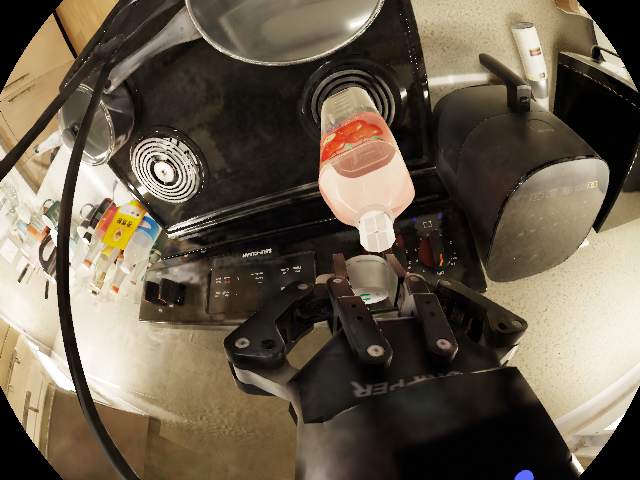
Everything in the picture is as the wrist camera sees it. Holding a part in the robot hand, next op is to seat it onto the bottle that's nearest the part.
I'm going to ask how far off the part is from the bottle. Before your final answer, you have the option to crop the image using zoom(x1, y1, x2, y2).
zoom(310, 200, 440, 330)
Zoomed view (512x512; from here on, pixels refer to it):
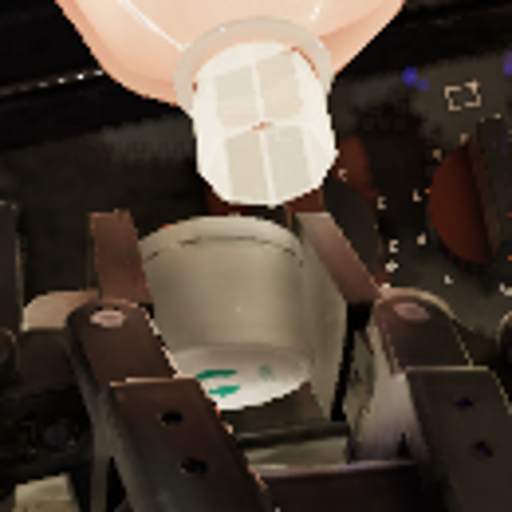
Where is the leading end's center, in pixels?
x=213, y=259
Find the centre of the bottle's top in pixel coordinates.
x=267, y=164
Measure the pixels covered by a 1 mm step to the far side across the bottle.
3.3
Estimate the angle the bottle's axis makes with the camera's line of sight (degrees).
51°
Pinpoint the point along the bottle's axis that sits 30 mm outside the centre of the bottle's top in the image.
x=288, y=298
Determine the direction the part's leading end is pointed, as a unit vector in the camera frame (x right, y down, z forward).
[0.00, -0.82, 0.58]
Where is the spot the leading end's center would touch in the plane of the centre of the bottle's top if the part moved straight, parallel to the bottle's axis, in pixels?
x=204, y=172
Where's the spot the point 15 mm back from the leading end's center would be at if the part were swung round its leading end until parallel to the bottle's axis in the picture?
x=220, y=333
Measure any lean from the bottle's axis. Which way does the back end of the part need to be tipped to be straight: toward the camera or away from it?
The back end needs to be tipped toward the camera.
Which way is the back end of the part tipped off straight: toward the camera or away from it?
The back end is tipped away from the camera.
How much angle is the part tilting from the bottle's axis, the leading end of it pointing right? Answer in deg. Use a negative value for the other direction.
0
